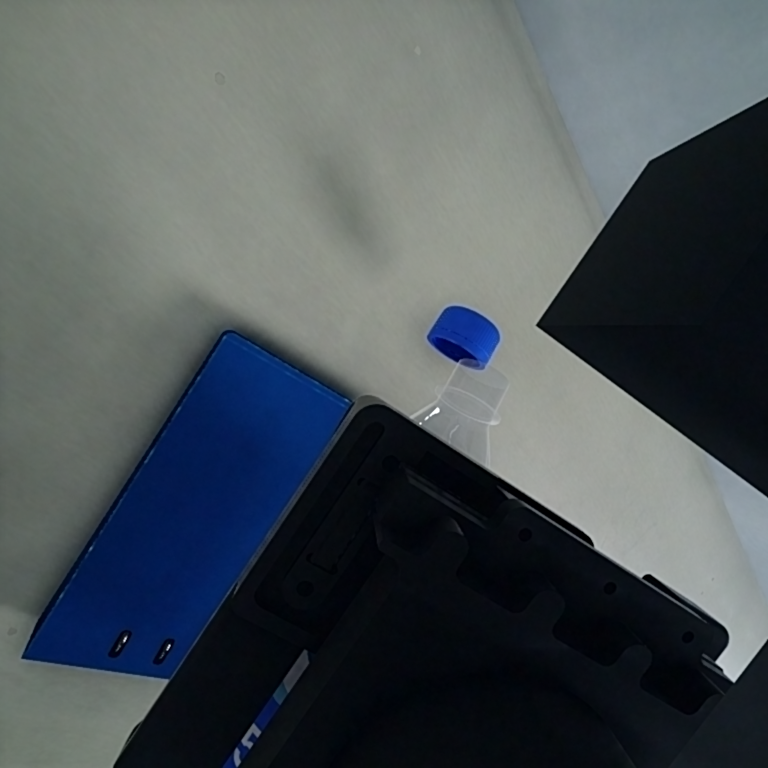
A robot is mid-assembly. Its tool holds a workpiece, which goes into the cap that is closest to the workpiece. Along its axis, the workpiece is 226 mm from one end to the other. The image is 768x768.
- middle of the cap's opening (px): [455, 352]
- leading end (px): [483, 373]
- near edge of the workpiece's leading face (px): [489, 365]
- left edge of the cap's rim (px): [431, 339]
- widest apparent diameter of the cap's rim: 55 px
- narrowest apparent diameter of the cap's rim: 15 px
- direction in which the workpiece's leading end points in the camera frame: [0.50, -0.84, 0.21]
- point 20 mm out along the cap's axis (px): [434, 388]
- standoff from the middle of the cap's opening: 3.4 mm
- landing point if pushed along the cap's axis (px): [487, 367]

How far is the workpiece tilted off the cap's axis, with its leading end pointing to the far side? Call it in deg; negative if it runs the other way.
5.6

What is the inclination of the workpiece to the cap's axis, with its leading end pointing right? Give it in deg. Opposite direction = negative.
-1.6

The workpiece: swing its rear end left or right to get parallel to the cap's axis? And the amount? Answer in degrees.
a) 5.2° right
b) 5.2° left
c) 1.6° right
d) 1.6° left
d

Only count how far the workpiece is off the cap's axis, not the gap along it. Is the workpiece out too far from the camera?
No

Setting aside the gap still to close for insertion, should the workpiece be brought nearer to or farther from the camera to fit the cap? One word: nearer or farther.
farther
